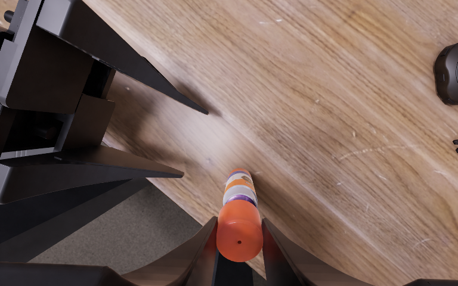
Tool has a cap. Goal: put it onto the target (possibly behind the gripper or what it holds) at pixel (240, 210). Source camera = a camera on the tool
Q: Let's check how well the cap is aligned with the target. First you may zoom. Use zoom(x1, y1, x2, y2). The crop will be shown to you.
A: zoom(180, 150, 280, 250)
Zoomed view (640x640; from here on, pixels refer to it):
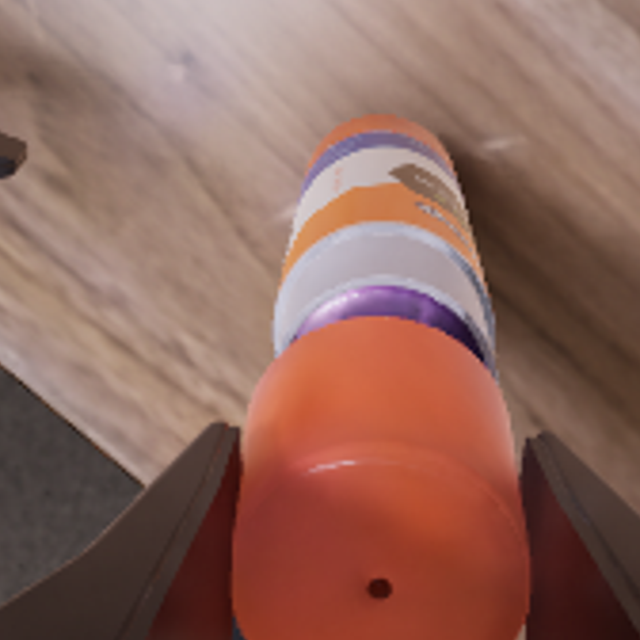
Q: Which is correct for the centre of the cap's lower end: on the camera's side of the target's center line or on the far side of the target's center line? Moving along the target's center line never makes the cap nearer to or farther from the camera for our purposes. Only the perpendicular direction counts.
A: Far side
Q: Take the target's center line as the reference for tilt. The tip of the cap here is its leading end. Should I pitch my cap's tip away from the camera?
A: Yes.
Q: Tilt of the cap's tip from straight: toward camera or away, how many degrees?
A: Toward, 8°
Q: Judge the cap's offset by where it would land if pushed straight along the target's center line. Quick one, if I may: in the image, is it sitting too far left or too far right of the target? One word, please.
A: left
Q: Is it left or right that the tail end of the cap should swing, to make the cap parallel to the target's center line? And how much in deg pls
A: 0°
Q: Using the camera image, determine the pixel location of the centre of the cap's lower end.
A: [377, 438]
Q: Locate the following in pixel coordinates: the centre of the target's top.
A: [384, 388]
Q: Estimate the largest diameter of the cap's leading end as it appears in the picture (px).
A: 266 px
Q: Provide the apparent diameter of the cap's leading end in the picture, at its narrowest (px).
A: 241 px
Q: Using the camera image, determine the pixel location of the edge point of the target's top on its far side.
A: [386, 499]
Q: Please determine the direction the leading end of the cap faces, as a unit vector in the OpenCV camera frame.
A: [0.04, -0.20, 0.98]
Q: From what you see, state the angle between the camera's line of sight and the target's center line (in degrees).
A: 20°
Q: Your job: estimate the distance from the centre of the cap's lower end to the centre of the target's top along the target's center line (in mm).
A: 9 mm
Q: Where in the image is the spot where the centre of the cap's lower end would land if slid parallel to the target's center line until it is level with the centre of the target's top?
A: [377, 405]
